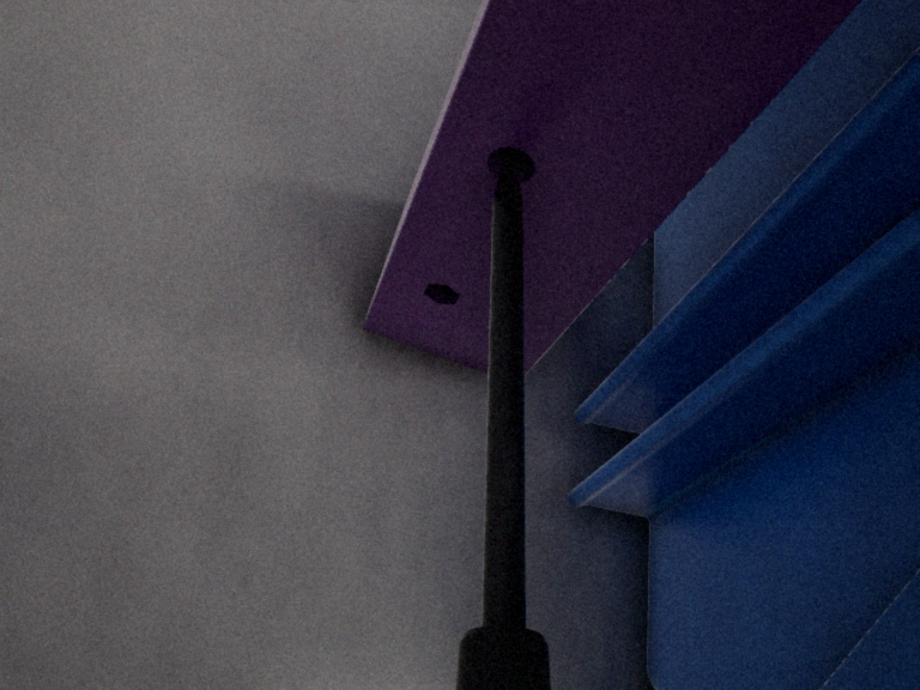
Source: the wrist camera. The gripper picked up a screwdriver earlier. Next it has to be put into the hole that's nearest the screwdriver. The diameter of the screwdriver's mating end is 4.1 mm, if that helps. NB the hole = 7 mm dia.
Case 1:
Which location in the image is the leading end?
(508, 170)

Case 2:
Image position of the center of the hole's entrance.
(511, 165)

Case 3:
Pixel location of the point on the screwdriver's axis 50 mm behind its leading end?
(505, 494)

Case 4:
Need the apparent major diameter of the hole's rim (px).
49 px

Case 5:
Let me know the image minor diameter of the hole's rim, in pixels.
34 px

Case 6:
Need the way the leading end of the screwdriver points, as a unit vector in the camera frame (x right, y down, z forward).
[0.04, -0.80, 0.59]

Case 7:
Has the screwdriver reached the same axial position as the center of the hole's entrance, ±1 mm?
Yes

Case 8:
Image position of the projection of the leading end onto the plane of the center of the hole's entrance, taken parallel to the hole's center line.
(509, 166)

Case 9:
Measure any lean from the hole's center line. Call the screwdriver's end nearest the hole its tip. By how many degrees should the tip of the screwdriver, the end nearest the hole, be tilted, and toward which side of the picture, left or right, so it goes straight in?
9.8° to the right

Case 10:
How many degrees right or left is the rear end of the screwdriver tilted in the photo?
9.8° right.

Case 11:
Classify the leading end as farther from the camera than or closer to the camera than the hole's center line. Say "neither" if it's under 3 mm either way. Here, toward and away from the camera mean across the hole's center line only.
neither

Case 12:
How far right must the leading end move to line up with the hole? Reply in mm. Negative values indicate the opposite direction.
0.3

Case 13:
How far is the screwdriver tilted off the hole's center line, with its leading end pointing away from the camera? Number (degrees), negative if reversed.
7.5

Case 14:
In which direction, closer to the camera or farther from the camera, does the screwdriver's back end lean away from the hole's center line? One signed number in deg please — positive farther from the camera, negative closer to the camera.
-7.5
